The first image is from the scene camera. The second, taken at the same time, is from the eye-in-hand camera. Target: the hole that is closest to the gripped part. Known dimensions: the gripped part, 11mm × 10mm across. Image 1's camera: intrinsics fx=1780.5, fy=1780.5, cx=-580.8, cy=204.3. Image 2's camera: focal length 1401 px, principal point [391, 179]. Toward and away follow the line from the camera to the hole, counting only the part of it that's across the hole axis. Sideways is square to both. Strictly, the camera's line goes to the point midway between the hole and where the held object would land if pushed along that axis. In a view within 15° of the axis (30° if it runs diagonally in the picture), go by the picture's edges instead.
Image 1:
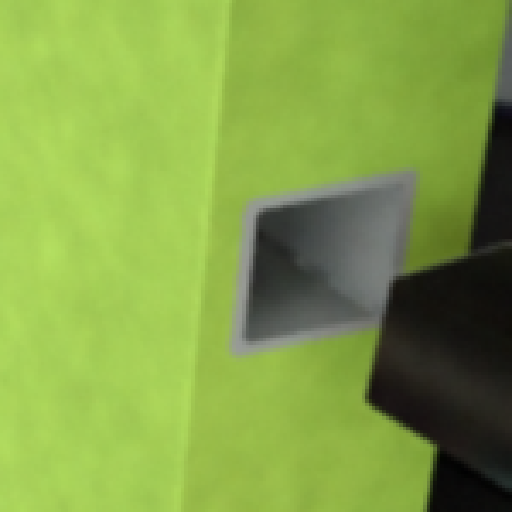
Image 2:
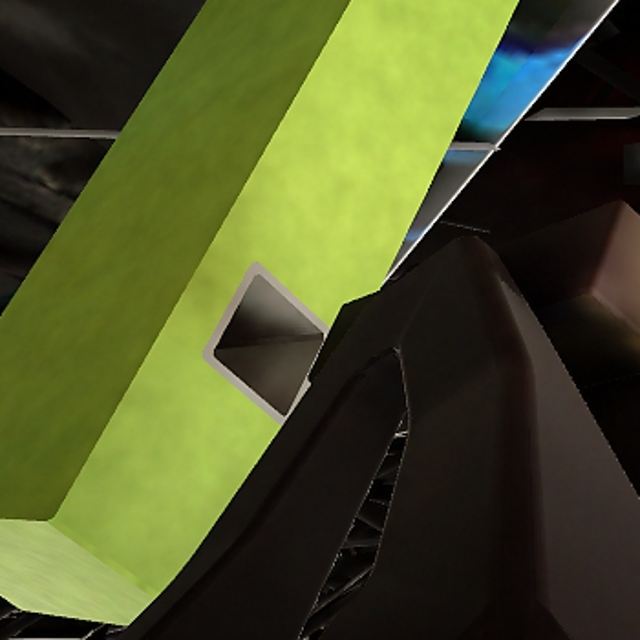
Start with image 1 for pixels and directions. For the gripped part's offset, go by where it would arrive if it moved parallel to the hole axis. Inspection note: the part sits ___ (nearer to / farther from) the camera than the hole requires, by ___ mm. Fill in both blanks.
Nearer to, 3 mm
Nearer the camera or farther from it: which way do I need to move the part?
Farther from it.
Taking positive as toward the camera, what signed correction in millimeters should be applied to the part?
-3 mm
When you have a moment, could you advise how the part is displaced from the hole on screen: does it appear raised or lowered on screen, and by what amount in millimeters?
Raised, 1 mm
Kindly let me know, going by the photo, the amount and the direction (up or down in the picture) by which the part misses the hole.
Up, 1 mm
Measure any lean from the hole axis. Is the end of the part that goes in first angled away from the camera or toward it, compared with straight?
toward
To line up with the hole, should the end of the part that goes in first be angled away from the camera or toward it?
away
